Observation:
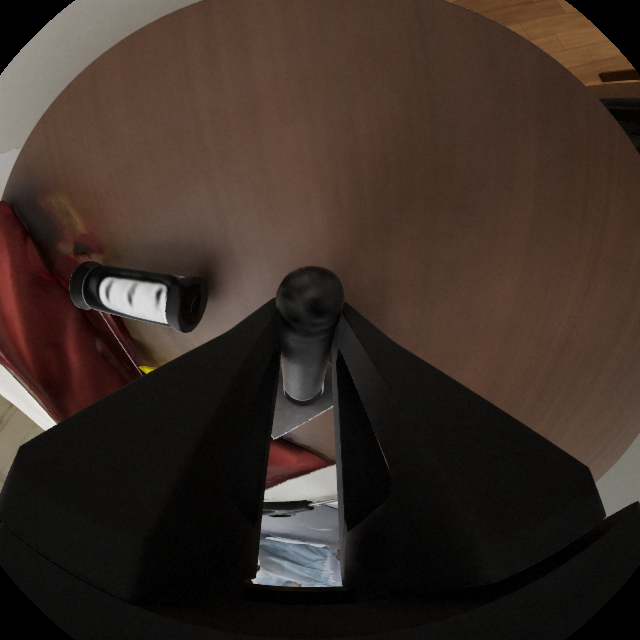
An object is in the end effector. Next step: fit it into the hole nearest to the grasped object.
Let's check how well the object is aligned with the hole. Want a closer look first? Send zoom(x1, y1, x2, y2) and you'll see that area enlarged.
zoom(240, 300, 380, 440)
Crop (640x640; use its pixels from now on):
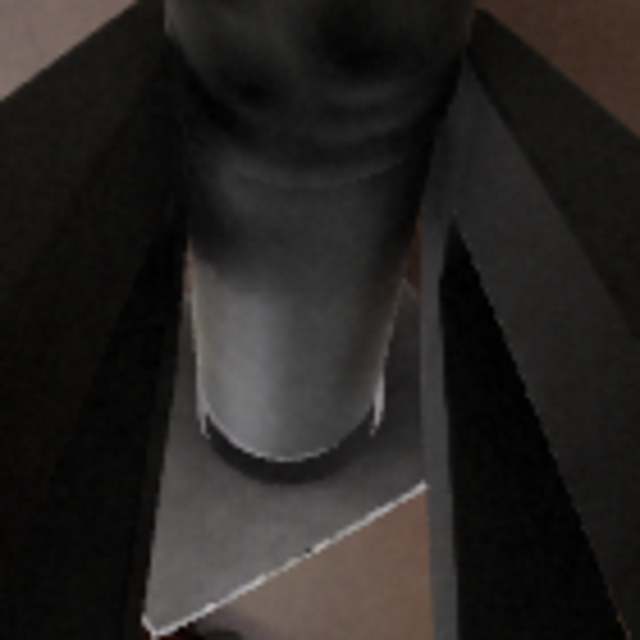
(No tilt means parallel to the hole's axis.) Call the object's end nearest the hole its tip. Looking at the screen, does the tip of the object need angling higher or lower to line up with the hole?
Higher
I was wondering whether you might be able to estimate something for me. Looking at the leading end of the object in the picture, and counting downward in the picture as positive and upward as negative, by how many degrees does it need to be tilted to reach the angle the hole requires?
-15°
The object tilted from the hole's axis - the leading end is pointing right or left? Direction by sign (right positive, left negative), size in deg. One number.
-1
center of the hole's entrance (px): (290, 395)
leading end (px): (284, 393)
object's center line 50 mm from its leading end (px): (307, 46)
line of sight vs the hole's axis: 9°
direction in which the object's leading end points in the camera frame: [-0.08, 0.61, 0.79]
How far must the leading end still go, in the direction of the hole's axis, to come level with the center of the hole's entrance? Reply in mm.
Can't tell exactly when looking along the axis: about 0 to 4 mm. A look from the side would settle it.
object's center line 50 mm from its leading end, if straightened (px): (285, 249)
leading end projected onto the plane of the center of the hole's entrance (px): (284, 396)
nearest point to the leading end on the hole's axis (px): (290, 393)
